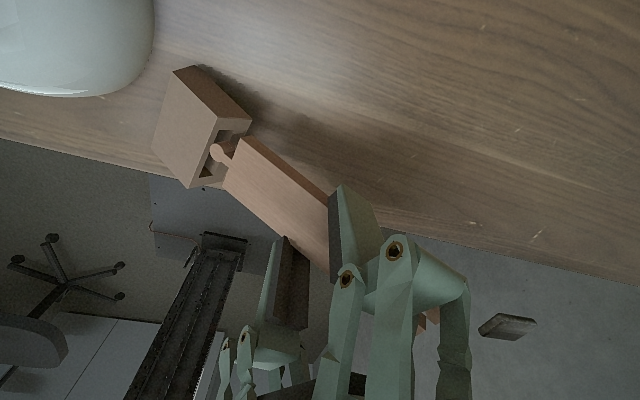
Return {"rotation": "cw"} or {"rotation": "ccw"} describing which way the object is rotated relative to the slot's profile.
{"rotation": "ccw"}
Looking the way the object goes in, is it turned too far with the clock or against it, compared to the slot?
Against it
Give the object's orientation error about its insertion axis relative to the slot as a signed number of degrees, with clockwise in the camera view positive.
-4.4°
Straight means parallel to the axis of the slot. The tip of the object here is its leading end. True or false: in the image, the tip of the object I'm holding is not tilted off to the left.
False
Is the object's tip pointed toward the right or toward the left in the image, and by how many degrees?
Toward the left, 6.2°
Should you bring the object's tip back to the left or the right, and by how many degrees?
The right, 6.2°
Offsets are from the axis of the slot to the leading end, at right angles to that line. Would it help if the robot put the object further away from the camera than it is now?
Yes
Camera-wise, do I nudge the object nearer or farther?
farther
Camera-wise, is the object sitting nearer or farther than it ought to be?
nearer
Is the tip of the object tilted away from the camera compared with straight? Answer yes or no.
no
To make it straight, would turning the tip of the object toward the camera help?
No
